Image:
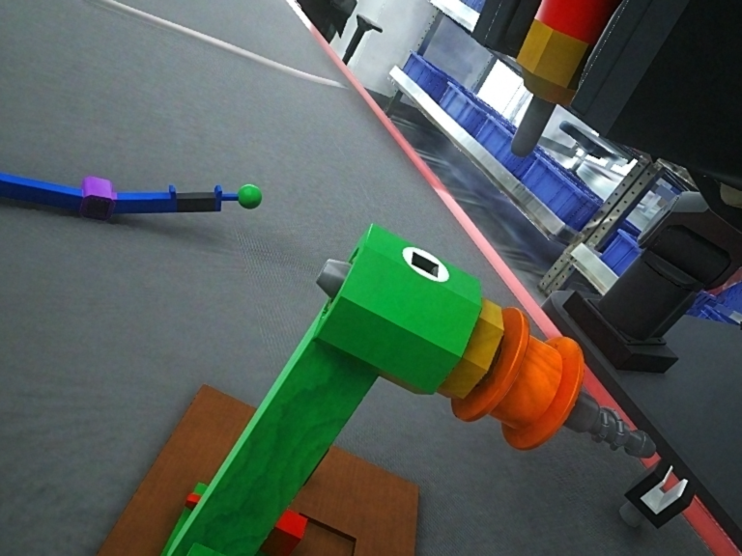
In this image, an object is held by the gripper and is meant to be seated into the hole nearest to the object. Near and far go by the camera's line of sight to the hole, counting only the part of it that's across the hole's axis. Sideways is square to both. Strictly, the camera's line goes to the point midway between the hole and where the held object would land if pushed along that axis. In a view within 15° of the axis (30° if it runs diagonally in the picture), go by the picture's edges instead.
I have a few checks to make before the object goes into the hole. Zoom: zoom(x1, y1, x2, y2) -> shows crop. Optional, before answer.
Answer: zoom(330, 0, 700, 370)
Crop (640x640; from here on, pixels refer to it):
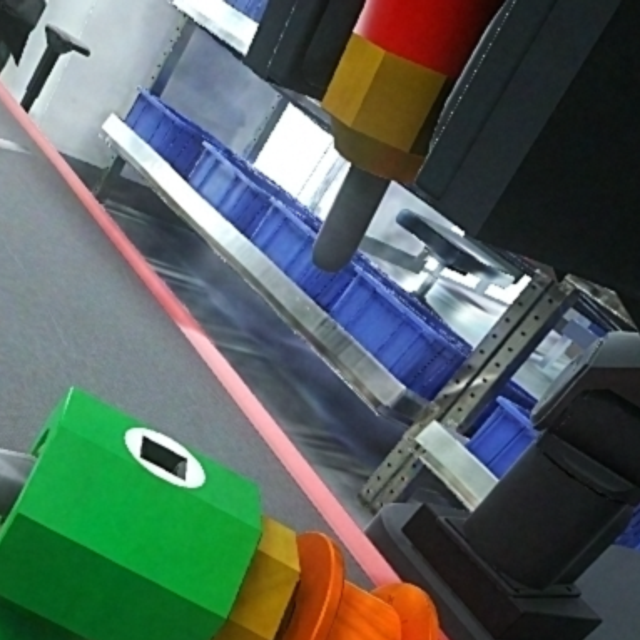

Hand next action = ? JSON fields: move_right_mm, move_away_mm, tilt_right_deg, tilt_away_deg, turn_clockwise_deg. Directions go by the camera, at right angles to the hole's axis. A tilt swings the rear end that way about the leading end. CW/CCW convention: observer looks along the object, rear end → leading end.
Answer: {"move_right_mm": -3.6, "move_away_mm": 1.4, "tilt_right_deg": 8, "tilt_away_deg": 7, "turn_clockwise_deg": 0}

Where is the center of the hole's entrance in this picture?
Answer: [164, 456]

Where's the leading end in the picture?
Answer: [324, 267]

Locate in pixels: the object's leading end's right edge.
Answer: [341, 275]

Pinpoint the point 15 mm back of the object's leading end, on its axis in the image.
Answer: [383, 148]

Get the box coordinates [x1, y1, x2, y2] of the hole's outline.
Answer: [142, 435, 186, 479]

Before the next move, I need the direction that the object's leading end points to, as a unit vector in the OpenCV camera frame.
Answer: [-0.29, 0.77, 0.57]

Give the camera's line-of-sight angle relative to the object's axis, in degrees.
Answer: 73

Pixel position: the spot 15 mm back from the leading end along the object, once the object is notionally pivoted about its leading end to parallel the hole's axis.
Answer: [400, 155]

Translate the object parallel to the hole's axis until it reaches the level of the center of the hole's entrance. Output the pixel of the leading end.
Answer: [184, 474]
